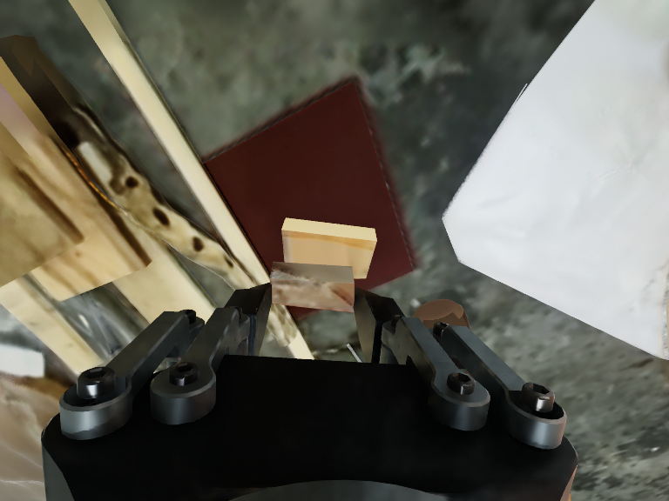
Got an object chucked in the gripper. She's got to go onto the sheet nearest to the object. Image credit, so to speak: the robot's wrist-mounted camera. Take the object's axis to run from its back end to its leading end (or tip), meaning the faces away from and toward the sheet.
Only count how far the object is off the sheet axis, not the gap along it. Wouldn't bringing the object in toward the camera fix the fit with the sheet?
Yes
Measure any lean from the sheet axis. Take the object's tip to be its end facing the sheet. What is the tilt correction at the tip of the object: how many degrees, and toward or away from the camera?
6° away from the camera
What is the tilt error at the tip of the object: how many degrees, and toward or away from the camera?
6° toward the camera
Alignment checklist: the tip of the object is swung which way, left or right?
left
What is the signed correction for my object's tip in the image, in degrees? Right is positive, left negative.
4°
